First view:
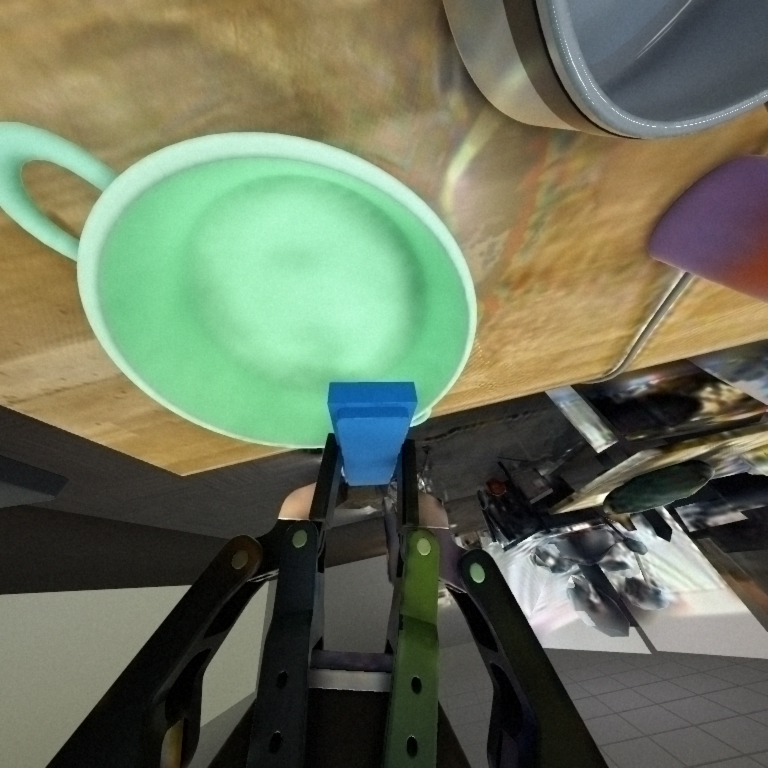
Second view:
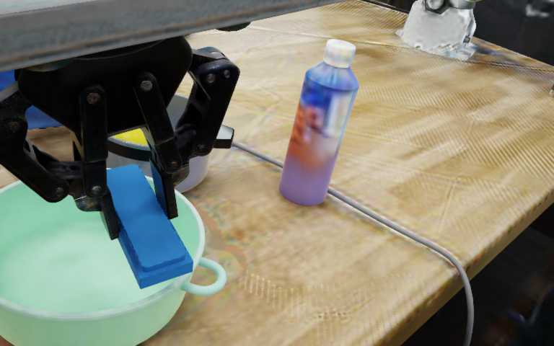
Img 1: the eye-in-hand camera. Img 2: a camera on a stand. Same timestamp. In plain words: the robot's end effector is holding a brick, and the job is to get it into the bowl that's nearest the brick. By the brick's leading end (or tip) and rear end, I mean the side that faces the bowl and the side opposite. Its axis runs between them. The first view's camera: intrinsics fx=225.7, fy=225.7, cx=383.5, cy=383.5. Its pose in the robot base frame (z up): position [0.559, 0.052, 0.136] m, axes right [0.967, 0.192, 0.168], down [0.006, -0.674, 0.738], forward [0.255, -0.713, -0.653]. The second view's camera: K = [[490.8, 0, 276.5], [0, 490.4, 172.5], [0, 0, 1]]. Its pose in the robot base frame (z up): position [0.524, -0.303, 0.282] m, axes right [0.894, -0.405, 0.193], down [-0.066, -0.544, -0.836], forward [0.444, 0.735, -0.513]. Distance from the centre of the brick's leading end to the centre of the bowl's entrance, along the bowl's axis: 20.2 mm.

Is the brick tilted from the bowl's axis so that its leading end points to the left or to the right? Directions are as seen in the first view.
right

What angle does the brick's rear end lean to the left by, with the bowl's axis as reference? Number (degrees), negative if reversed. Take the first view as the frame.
5.7

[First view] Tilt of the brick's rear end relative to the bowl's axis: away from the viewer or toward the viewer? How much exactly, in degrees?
away, 4.7°

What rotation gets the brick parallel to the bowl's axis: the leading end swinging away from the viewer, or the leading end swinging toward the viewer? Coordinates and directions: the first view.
away

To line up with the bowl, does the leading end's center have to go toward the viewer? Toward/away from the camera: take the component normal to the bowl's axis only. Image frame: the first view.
yes

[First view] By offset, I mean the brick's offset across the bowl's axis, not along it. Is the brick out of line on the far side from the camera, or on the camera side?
On the far side from the camera, 30.7 mm.

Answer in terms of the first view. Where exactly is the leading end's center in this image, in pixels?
(369, 436)

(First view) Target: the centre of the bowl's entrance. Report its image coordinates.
(319, 372)

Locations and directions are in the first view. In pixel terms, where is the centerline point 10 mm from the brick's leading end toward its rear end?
(370, 454)

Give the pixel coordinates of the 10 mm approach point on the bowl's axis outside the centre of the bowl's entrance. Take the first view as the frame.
(318, 387)

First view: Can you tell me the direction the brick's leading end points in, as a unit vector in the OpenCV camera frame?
[-0.06, -0.79, 0.61]

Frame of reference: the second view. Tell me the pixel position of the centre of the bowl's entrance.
(90, 228)

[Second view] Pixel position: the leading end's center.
(139, 225)

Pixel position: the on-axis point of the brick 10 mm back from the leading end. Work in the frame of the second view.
(139, 214)

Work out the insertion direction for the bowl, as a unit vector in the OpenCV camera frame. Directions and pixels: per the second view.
[-0.19, 0.84, 0.51]

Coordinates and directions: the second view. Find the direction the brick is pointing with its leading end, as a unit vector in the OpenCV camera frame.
[-0.15, 0.77, 0.62]

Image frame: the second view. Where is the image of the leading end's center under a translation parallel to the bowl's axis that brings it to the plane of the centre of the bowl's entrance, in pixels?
(138, 249)

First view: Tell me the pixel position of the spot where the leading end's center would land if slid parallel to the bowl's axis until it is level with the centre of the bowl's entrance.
(365, 406)

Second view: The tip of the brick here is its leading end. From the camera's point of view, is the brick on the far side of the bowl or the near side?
The near side

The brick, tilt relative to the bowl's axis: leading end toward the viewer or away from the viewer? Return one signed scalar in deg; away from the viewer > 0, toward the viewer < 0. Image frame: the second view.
6.1

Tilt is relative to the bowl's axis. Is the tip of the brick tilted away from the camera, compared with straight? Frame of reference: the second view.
Yes

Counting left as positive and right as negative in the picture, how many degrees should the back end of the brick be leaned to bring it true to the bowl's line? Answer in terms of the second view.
-4.2°
